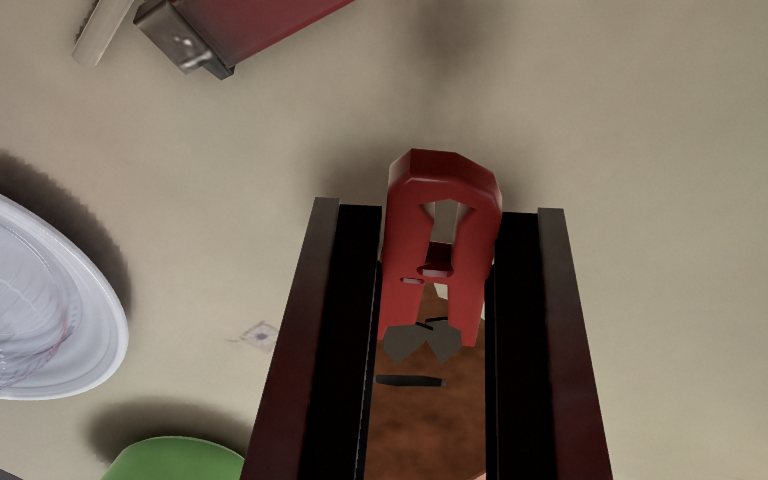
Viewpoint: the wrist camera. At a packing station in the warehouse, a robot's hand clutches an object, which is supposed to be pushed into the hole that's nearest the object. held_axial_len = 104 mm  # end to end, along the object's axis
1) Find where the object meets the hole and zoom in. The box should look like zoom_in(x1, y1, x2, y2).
zoom_in(230, 140, 560, 470)
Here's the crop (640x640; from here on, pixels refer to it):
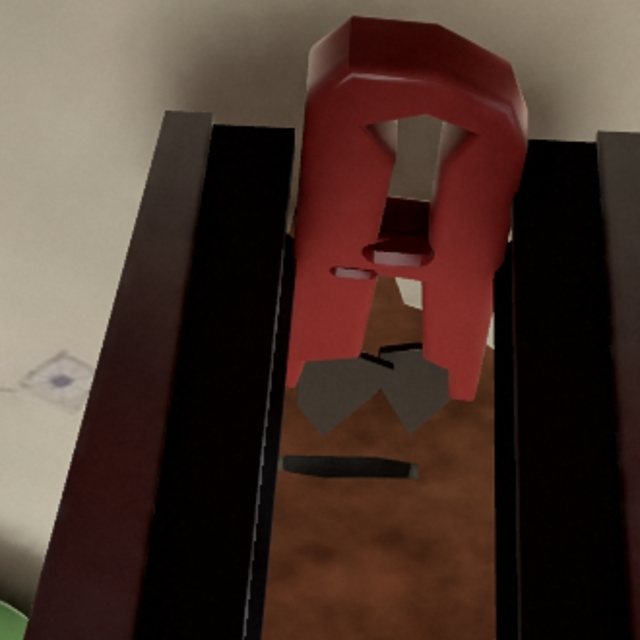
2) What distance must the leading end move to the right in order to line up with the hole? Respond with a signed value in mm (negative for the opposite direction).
-1.9
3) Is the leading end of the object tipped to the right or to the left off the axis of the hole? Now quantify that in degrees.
0 degrees
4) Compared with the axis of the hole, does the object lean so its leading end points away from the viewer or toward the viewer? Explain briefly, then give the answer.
Leading end at [366, 433]
50 mm back along its center line: [388, 308]
If it were straight, that would be at [407, 187]
The difference has a component of 107.3 px toward the viewer
At about 6.67 px/mm, that's 107.3 / 6.67 = 16.1 mm
Its back end leans asin(16.1 / 50) = 19° that way, so its leading end points away from the viewer
Final answer: Away
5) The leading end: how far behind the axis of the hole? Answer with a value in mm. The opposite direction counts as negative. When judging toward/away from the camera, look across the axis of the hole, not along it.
-5.4
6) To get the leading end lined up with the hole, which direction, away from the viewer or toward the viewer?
Away
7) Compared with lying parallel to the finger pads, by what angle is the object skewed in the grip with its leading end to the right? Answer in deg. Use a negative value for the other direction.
-2
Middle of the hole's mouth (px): [347, 467]
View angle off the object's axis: 16 degrees
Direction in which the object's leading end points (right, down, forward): [-0.01, 0.42, 0.91]
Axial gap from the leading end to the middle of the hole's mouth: 17.6 mm
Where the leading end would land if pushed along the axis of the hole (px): [354, 500]
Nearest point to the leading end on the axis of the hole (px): [358, 399]
